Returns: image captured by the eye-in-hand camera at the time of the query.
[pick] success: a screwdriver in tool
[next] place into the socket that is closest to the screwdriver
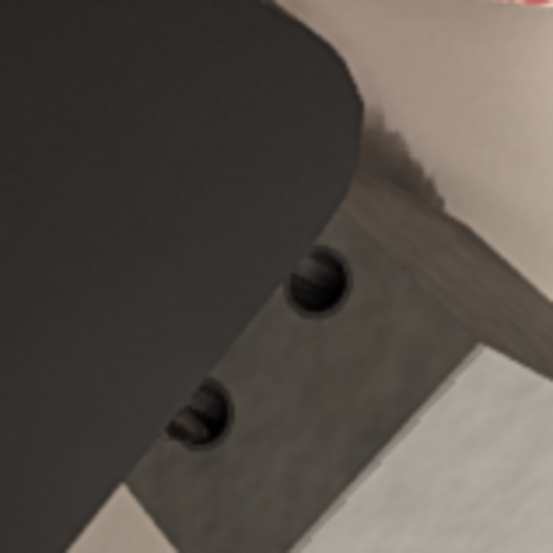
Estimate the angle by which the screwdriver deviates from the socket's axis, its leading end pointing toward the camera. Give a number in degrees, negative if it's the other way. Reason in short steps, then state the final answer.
Leading end at [202, 434]
10 mm back along its center line: [137, 404]
If it were straight, that would be at [136, 404]
The difference has a component of 0.2 px toward the camera
At about 8.86 px/mm, that's 0.2 / 8.86 = 0.0 mm
Its rear end leans asin(0.0 / 10) = 0° that way
Final answer: 0
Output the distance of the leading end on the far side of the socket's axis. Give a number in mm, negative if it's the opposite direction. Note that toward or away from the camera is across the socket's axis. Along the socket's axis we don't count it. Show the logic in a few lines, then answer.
Leading end at [202, 434], socket at [201, 413]
Gap along the axis ≈ 3.0 mm
Pushed straight in, it lands at [221, 443]
Its miss has a component of 28.9 px toward the camera
Scale that way ≈ 8.91 px/mm
Offset = 28.9 / 8.91 = 3.2 mm
Final answer: -3.2
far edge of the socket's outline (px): [176, 402]
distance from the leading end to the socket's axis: 3.7 mm
